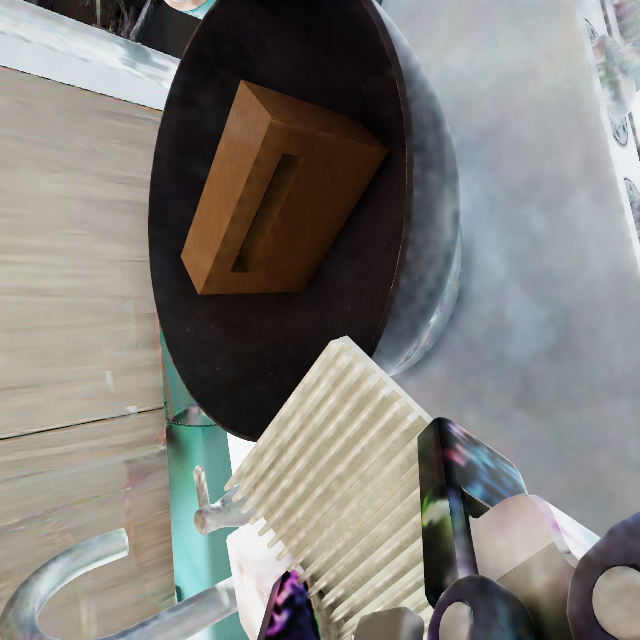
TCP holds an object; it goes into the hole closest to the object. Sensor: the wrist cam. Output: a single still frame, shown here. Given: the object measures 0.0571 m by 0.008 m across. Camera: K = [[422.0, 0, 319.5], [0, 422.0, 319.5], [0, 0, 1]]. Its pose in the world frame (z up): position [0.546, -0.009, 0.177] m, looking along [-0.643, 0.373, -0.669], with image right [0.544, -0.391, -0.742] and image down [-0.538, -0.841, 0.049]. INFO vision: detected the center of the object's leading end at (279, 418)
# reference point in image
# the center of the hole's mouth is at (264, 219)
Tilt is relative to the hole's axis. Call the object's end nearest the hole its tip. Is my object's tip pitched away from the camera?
No.
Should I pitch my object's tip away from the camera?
Yes.
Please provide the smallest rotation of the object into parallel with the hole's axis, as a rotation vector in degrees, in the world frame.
[-14, -2, -4]
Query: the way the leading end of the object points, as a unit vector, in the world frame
[-0.23, 0.94, 0.24]
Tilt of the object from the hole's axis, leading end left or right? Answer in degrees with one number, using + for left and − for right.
+13
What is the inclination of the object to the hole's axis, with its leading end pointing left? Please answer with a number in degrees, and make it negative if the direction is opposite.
+13
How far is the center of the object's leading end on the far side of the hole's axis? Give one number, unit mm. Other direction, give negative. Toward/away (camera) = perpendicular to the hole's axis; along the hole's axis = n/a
-25.6
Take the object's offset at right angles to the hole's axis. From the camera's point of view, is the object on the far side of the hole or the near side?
The near side
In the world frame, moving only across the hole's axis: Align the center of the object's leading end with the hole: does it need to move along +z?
no
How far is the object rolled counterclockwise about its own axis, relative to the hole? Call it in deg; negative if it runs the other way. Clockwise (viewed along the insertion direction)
-10
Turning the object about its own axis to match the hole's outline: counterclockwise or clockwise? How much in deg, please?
counterclockwise, 10 deg
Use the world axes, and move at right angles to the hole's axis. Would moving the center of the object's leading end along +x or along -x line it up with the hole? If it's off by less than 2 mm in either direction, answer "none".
none
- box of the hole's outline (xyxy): [229, 152, 305, 272]
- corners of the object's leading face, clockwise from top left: (329, 340), (346, 335), (242, 475), (222, 488)
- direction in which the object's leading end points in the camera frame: [-0.67, -0.66, 0.34]
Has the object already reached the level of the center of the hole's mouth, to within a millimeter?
no
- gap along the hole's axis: 86.2 mm
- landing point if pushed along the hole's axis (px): (175, 210)
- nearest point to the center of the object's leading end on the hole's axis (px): (376, 392)
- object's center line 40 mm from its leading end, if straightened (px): (359, 577)
